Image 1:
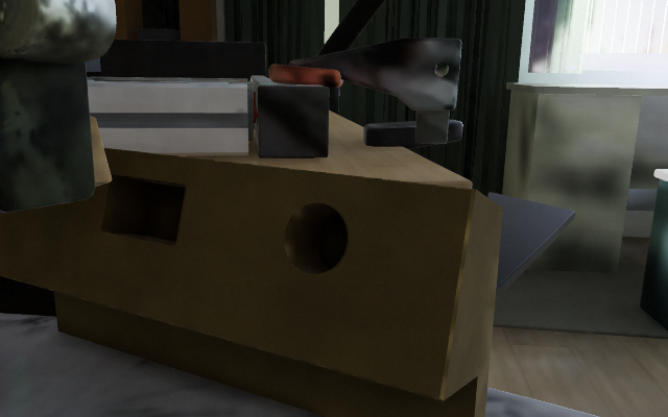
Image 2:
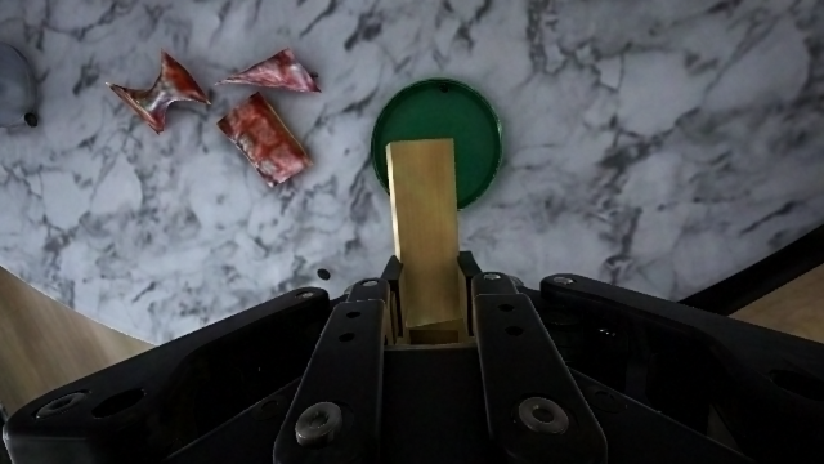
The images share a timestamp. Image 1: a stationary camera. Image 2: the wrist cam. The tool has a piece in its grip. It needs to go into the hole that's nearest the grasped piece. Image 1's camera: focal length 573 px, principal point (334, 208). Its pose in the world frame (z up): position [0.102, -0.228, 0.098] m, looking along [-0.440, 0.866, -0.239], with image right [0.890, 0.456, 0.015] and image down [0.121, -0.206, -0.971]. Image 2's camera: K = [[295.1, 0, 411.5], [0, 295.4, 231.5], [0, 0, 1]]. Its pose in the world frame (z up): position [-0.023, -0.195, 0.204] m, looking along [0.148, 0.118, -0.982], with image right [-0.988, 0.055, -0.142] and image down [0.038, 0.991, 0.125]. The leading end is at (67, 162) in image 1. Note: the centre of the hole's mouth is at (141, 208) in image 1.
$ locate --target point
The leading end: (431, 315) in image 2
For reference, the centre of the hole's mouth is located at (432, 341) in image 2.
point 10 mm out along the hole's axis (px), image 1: (112, 204)
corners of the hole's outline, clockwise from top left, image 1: (111, 173), (186, 184), (175, 246), (100, 231)
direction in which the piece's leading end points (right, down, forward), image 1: [0.44, -0.13, 0.89]
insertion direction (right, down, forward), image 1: [0.43, 0.11, 0.90]
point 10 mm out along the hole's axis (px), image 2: (431, 326)
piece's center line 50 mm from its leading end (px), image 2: (422, 205)
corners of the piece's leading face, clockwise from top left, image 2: (401, 313), (452, 304), (463, 318), (406, 328)
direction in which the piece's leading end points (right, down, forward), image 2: [0.08, 0.98, 0.19]
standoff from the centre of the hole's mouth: 23 mm
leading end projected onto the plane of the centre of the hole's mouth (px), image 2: (434, 353)
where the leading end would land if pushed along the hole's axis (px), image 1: (142, 179)
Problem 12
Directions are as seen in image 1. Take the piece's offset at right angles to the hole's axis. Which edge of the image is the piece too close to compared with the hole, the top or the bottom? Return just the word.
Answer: top
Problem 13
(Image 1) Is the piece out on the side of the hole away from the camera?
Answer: Yes
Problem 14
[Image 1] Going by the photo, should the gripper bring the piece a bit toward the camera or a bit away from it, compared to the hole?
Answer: A bit toward the camera, 2 mm.
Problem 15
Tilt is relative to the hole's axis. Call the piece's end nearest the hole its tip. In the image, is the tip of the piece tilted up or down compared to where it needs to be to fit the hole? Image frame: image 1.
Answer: up
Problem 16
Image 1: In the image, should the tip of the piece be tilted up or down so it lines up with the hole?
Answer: down
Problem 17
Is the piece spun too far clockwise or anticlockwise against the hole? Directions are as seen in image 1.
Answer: anticlockwise
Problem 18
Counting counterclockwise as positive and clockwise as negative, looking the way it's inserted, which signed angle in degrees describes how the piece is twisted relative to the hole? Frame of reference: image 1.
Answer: 20°
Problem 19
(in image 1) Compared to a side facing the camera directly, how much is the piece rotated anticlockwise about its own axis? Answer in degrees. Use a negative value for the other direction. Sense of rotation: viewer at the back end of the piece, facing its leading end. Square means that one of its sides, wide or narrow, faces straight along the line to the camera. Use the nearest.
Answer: +11
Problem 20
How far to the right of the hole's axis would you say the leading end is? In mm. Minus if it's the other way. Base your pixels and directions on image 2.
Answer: 0
